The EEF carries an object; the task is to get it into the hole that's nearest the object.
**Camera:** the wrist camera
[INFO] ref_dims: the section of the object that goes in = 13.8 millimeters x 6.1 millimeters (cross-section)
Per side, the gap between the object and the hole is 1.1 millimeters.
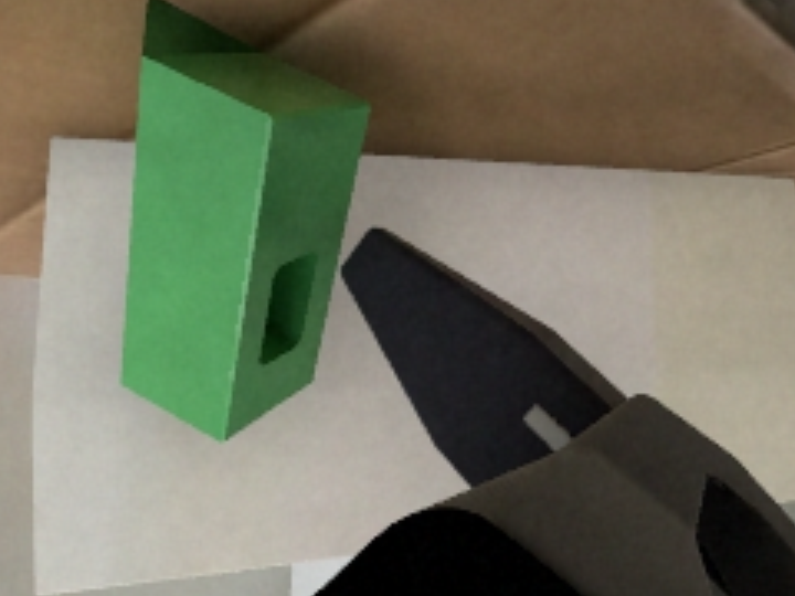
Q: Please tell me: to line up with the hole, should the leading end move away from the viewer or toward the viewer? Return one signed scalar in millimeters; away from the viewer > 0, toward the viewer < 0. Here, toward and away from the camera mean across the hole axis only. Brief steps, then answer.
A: Leading end at [358, 247], hole at [288, 309]
Gap along the axis ≈ 6.6 mm
Pushed straight in, it lands at [316, 226]
Its miss has a component of 18.4 px toward the viewer
Scale that way ≈ 3.97 px/mm
Offset = 18.4 / 3.97 = 4.6 mm
Answer: 4.6
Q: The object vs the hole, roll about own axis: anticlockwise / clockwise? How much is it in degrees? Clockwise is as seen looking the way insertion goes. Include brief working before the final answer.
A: Across its leading end, its midline runs from [340, 272] to [377, 221]
Matched to the hole, that would run from [346, 271] to [370, 222]
So it's rolled about 16° clockwise
Answer: 16° clockwise
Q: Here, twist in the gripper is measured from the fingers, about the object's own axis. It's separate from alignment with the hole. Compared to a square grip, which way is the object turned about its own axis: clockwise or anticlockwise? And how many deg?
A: 3° clockwise
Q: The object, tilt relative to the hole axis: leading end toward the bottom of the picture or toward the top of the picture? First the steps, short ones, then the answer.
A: Leading end at [358, 247]
30 mm back along its center line: [517, 409]
If it were straight, that would be at [562, 348]
The difference has a component of 74.9 px toward the bottom of the picture
At about 8.4 px/mm, that's 74.9 / 8.4 = 8.9 mm
Its back end leans asin(8.9 / 30) = 17° that way, so its leading end points toward the top of the picture
Answer: up
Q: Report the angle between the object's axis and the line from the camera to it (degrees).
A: 61
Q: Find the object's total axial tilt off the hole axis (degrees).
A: 17
